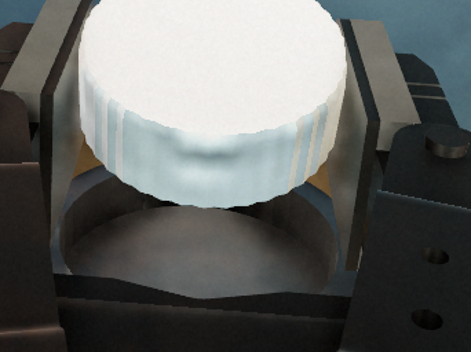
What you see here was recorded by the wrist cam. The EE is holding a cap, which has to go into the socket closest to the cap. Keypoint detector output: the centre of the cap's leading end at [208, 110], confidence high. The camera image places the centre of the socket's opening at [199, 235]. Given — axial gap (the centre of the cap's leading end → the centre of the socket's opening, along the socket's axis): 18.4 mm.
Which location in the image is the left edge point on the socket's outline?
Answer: [60, 224]
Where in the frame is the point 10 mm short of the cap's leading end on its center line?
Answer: [213, 61]
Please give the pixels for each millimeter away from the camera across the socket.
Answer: 3.8
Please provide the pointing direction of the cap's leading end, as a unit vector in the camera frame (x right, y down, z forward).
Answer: [-0.06, 0.78, 0.62]
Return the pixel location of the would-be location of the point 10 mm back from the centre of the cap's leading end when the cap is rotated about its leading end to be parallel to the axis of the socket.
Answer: [213, 51]
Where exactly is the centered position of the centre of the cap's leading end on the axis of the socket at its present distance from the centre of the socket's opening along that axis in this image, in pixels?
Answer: [207, 129]
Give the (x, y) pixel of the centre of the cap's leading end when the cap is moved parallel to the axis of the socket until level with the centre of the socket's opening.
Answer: [200, 213]
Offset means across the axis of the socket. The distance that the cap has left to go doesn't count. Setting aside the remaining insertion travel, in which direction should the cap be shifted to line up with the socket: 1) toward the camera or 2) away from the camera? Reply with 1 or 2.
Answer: 1
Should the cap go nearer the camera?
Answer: Yes
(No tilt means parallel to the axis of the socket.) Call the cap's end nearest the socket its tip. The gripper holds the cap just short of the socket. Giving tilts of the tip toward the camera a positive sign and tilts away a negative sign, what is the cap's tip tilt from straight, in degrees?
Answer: -16°
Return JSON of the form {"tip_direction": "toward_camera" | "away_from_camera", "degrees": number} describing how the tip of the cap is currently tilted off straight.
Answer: {"tip_direction": "away_from_camera", "degrees": 16}
